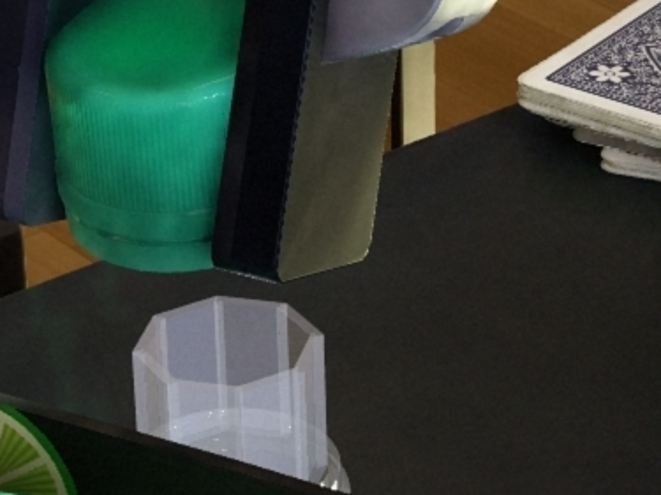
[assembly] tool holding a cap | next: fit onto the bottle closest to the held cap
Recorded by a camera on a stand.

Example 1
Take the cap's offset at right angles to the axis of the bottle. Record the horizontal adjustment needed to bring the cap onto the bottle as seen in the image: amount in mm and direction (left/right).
3.8 mm right

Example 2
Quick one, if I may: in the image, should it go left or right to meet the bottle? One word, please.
right

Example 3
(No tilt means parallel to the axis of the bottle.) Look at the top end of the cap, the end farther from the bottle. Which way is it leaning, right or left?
Left

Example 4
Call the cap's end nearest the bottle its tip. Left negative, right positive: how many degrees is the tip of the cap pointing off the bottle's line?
3.2°

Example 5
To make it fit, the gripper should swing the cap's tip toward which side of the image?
Left

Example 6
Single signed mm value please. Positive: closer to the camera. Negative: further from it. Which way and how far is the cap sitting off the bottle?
6.6

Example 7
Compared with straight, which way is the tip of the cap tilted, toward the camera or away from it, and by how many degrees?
Away from the camera, 3.4°
